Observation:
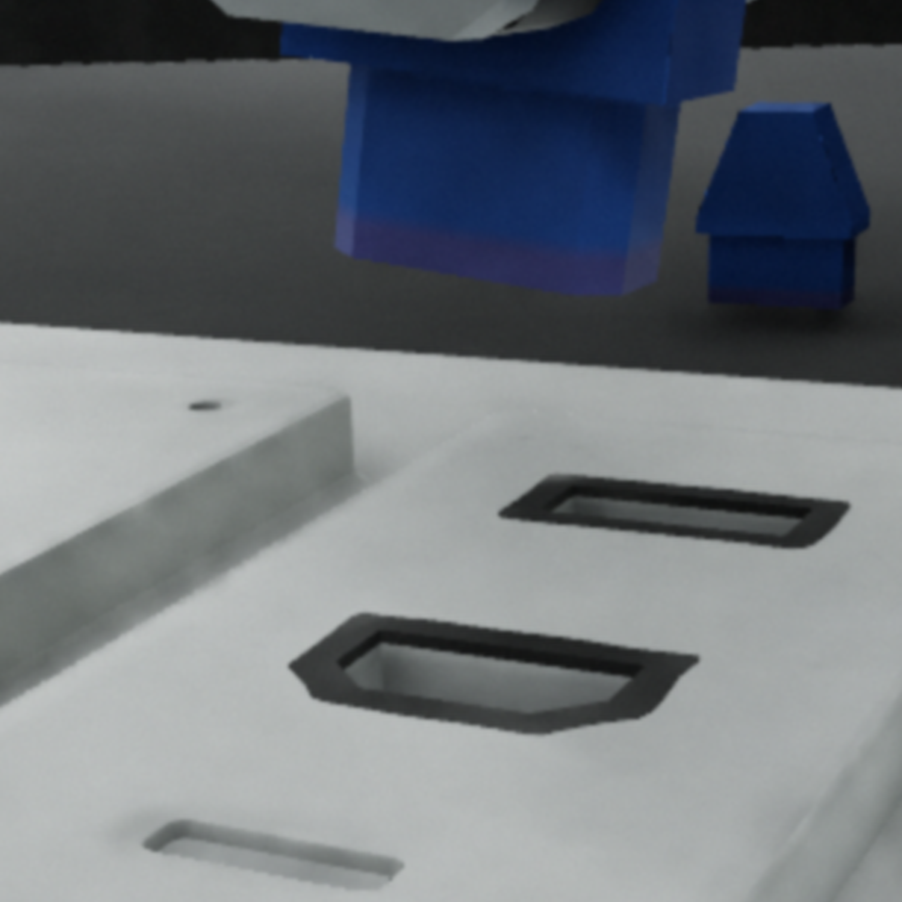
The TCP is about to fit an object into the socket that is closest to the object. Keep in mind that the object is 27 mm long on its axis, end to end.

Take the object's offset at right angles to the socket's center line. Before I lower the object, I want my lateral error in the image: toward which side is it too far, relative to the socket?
The right.
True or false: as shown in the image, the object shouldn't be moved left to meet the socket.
False
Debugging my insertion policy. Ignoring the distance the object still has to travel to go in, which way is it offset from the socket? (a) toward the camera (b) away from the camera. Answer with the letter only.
a
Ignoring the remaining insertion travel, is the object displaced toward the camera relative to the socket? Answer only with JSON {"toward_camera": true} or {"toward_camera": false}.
{"toward_camera": true}
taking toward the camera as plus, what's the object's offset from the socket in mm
+9 mm
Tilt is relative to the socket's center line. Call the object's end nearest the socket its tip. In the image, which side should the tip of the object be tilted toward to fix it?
Right
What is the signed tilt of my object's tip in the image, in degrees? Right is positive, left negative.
-7°
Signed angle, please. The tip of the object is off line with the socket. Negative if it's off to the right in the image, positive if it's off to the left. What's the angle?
7°
